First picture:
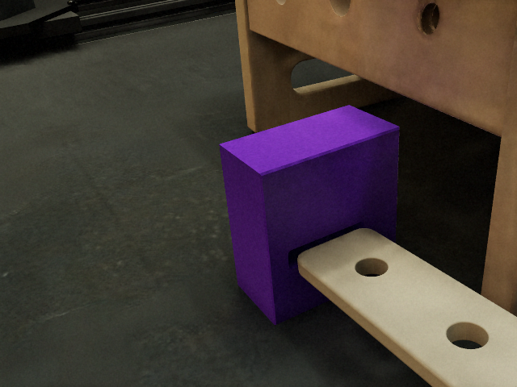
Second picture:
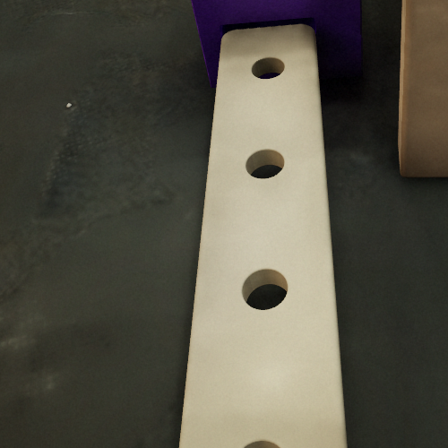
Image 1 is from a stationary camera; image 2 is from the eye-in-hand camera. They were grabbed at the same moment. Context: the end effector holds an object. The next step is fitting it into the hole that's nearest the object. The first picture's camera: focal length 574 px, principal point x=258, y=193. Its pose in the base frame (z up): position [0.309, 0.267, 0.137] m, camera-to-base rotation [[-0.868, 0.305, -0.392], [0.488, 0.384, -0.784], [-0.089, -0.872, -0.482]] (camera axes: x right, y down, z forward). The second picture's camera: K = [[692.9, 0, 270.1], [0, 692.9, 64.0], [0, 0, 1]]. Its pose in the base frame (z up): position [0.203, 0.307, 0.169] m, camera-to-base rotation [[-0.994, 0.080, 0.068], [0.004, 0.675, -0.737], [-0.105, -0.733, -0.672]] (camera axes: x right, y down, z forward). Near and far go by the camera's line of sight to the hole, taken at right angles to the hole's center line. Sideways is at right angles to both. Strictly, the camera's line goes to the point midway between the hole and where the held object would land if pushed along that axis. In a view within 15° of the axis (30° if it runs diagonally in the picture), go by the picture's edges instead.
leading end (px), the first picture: x=329, y=246
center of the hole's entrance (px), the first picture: x=327, y=244
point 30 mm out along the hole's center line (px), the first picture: x=387, y=291
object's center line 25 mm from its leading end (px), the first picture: x=377, y=281
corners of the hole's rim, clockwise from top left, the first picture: x=287, y=251, x=364, y=220, x=364, y=238, x=289, y=270
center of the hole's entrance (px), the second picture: x=267, y=30
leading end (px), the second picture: x=267, y=32
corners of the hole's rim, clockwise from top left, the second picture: x=218, y=25, x=315, y=17, x=316, y=35, x=222, y=42
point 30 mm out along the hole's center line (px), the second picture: x=267, y=96
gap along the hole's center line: 1 mm
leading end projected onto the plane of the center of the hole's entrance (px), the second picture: x=267, y=30
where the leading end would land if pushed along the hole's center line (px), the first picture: x=327, y=245

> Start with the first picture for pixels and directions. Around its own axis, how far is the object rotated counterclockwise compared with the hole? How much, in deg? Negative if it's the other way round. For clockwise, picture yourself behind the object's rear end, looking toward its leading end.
1.2

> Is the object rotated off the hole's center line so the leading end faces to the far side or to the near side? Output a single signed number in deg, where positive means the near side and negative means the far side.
-2.4

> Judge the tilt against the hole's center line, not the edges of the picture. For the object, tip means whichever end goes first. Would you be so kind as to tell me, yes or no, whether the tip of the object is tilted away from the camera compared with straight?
Yes

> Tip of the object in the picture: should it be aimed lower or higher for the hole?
higher

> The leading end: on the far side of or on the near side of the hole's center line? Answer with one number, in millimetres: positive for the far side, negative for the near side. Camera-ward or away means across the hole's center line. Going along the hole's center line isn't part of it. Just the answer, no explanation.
0

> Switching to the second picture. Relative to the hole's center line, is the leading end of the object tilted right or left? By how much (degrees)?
right, 0.5°

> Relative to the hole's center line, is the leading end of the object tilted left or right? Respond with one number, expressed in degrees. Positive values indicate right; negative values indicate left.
0.5
